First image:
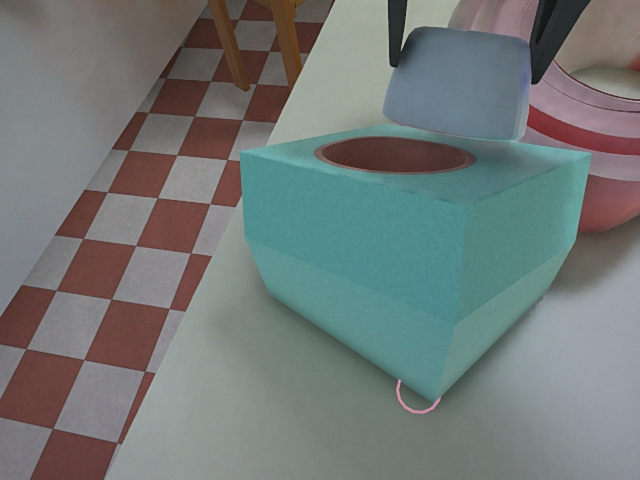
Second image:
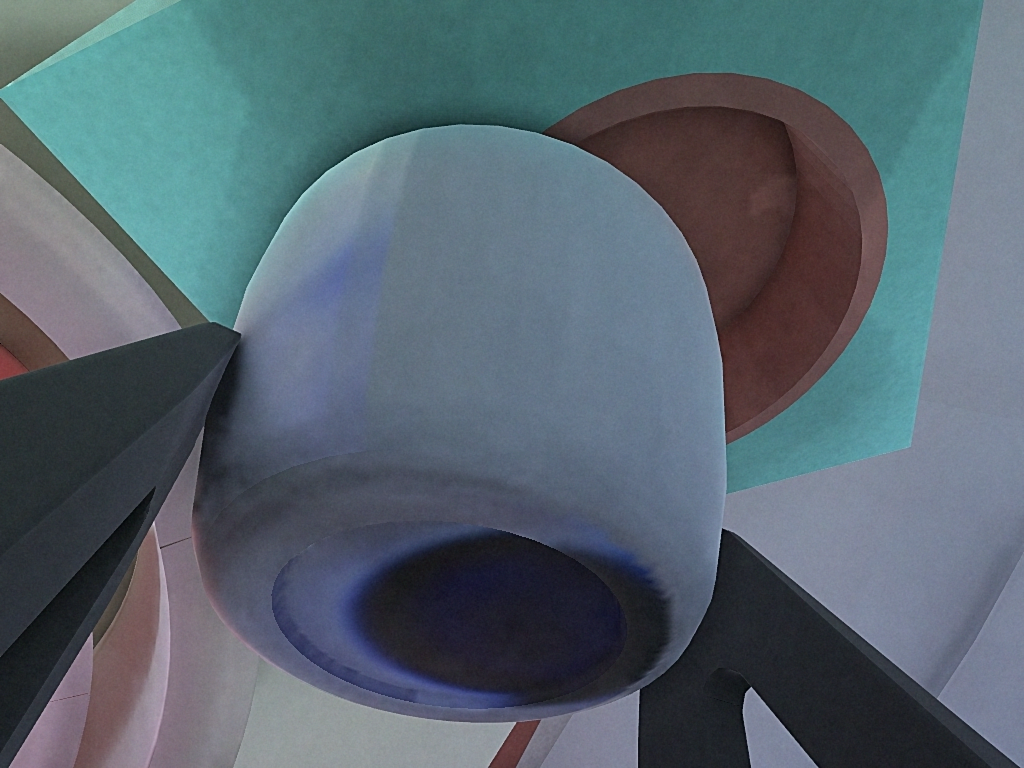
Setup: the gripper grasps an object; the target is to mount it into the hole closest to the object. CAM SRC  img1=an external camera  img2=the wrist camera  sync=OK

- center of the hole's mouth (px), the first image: [393, 152]
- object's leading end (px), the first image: [449, 125]
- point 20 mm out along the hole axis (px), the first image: [395, 105]
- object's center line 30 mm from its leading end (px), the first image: [464, 55]
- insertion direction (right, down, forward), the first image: [0.00, 0.93, 0.37]
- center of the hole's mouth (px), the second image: [643, 335]
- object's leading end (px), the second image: [475, 371]
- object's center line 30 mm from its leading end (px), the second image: [449, 558]
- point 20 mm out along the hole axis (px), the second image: [676, 429]
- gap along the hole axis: 10.3 mm
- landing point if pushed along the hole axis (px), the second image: [473, 326]
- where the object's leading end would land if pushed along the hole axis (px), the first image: [447, 148]
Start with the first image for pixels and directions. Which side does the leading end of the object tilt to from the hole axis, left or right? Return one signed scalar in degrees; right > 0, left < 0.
-7
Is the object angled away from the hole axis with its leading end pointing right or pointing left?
left
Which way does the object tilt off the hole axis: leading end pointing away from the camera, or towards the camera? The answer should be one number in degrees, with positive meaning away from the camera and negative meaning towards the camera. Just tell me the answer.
-2
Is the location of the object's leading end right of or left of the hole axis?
right
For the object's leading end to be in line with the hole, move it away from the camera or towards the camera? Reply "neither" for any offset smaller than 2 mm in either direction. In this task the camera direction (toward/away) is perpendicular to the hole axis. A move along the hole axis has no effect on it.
towards
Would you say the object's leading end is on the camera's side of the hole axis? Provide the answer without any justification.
no
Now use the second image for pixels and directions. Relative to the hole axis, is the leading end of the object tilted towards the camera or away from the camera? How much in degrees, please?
away, 4 degrees
